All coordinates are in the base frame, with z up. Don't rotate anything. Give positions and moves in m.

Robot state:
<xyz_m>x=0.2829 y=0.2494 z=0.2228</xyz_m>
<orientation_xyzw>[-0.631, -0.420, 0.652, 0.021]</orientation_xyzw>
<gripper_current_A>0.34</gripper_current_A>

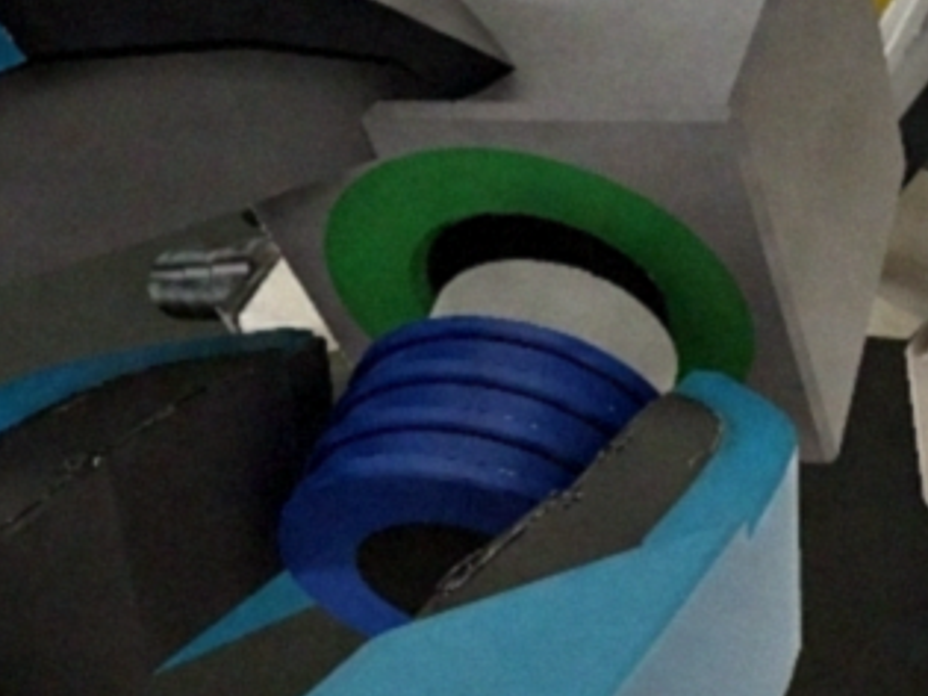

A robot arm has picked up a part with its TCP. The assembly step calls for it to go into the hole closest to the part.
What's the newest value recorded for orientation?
[-0.631, -0.420, 0.652, 0.021]
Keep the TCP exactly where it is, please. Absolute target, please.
x=0.2829 y=0.2494 z=0.2228
